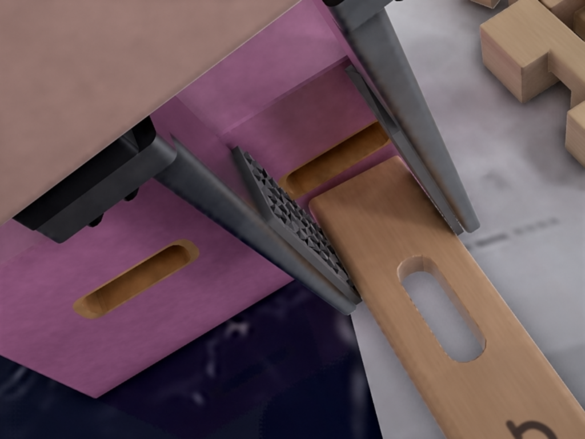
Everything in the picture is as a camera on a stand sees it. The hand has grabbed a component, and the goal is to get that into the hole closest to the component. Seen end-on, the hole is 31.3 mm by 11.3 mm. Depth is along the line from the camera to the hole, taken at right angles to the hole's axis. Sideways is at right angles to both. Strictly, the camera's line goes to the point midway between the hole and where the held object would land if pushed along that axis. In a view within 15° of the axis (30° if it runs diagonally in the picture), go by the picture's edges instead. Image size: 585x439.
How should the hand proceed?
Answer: Turn the component 6° counterclockwise, as seen from its back end. Move the component 12.7 mm toward the camera. Then guide it straight in.

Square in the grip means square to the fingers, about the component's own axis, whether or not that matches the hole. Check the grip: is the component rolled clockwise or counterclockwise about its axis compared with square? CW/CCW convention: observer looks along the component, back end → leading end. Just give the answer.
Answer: Clockwise

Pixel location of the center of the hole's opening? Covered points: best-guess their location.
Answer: (338, 158)

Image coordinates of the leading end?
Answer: (355, 185)

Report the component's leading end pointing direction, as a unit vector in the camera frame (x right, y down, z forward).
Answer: [-0.42, -0.73, 0.54]

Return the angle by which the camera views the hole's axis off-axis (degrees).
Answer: 56°

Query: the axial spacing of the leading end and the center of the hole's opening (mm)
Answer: 2.1 mm

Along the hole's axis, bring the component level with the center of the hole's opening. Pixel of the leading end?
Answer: (351, 179)

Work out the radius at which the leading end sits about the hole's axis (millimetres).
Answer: 12.7 mm
